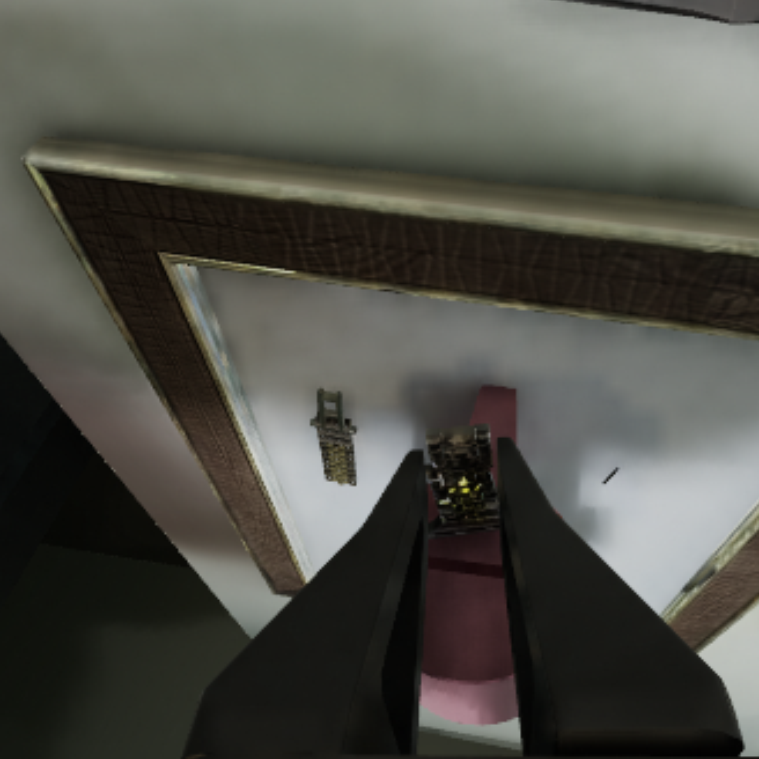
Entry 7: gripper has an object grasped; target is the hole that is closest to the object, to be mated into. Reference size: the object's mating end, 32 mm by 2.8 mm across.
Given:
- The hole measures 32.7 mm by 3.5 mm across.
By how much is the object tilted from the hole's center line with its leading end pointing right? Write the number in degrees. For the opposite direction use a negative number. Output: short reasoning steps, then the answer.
Leading end at (477, 529)
30 mm back along its center line: (452, 455)
If it were straight, that would be at (473, 464)
The difference has a component of 20.7 px left
At about 4.57 px/mm, that's 20.7 / 4.57 = 4.5 mm
Its back end leans asin(4.5 / 30) = 9° that way, so its leading end points right
Final answer: 9
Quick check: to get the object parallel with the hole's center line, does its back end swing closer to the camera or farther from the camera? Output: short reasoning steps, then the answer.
Leading end at (477, 529)
30 mm back along its center line: (452, 455)
If it were straight, that would be at (473, 464)
The difference has a component of 11.9 px farther from the camera
At about 3.82 px/mm, that's 11.9 / 3.82 = 3.1 mm
Its back end leans asin(3.1 / 30) = 6° that way, so its leading end points closer to the camera
Final answer: Closer
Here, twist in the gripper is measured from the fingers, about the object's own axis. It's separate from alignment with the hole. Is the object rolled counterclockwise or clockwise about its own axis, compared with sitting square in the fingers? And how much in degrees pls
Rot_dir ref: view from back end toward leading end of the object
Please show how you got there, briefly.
Across its leading end, its midline runs from (417, 537) to (540, 521)
Square in the fingers, that would run from (417, 536) to (540, 522)
So it's rolled about 1° counterclockwise
Final answer: Counterclockwise, 1 degree
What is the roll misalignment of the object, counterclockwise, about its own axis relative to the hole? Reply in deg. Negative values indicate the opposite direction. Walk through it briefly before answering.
Across its leading end, its midline runs from (417, 537) to (540, 521)
Matched to the hole, that would run from (418, 527) to (540, 531)
So it's rolled about 11° counterclockwise
Final answer: 11
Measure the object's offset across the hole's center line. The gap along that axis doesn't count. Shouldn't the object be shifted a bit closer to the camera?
Yes
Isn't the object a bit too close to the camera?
No
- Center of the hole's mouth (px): (471, 568)
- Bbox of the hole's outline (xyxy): [410, 554, 534, 581]
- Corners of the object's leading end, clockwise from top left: (417, 532), (540, 516), (541, 525), (417, 541)
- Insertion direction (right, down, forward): [0.09, 0.60, 0.79]
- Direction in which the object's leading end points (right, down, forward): [0.24, 0.66, 0.71]
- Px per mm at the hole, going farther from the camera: 3.6
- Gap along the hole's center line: 11.5 mm
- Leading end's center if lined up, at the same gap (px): (469, 548)
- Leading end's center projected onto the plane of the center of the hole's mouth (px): (479, 549)
